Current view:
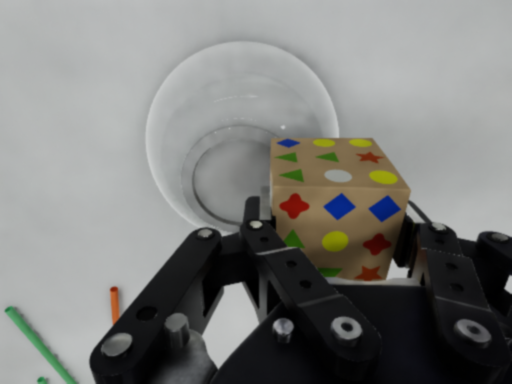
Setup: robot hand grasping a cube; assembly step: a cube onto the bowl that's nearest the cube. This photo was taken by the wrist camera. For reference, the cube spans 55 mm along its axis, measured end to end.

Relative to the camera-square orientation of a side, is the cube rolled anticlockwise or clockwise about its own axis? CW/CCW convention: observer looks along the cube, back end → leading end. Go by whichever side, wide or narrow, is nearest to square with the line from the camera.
clockwise
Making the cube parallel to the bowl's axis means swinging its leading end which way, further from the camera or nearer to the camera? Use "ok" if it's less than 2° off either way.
ok
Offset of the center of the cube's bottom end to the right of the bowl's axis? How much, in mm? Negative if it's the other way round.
+44
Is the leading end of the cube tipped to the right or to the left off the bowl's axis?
right
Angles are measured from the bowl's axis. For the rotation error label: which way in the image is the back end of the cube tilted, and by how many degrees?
Left, 3°
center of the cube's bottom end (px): (316, 181)
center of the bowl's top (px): (241, 185)
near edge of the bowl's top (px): (228, 127)
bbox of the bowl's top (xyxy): [180, 127, 301, 233]
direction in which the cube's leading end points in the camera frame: [0.03, -0.50, 0.87]
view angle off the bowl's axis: 28°
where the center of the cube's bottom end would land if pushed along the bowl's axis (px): (313, 174)
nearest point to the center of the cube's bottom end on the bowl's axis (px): (241, 193)
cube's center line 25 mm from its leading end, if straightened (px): (326, 204)
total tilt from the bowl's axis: 3°
